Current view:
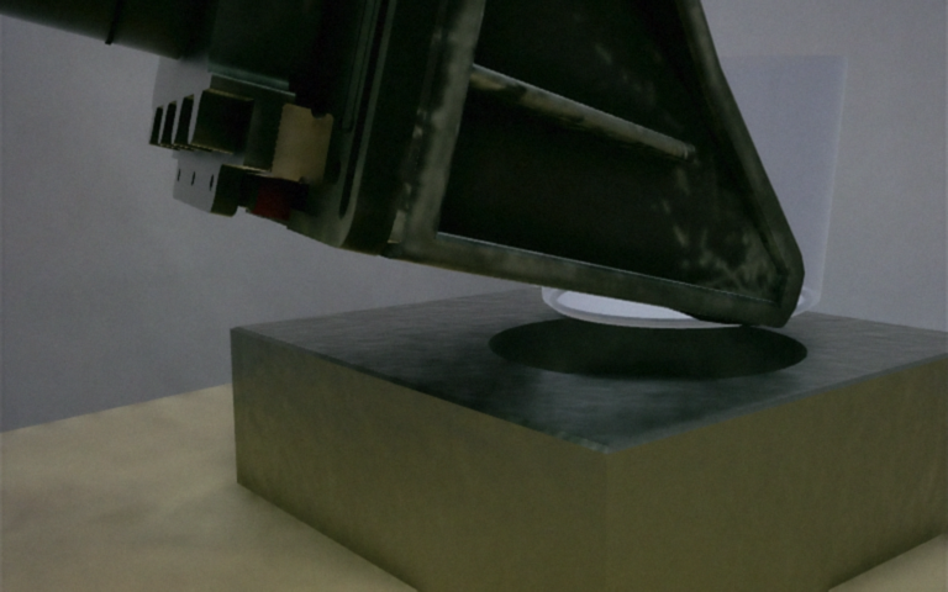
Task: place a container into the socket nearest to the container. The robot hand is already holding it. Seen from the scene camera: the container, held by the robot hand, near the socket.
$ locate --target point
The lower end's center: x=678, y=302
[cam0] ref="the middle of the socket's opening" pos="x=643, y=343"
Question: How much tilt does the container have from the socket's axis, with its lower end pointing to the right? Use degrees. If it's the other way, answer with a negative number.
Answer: 1
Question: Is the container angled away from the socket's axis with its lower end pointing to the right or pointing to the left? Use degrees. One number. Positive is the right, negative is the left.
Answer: 1
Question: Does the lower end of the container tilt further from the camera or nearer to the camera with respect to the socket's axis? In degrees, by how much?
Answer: Further, 1°
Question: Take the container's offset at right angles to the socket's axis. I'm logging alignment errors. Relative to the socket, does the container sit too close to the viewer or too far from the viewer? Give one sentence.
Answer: It sits too far from the viewer.
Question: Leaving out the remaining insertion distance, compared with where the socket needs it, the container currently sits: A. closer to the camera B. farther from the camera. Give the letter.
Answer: B
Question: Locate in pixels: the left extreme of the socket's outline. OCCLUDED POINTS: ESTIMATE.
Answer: x=490, y=338
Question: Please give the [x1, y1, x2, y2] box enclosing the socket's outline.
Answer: [488, 315, 806, 380]
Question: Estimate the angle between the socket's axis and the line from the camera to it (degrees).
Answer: 78°
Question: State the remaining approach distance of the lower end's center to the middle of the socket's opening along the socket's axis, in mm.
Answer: 4.2 mm
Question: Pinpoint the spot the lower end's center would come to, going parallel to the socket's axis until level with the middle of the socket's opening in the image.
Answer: x=677, y=323
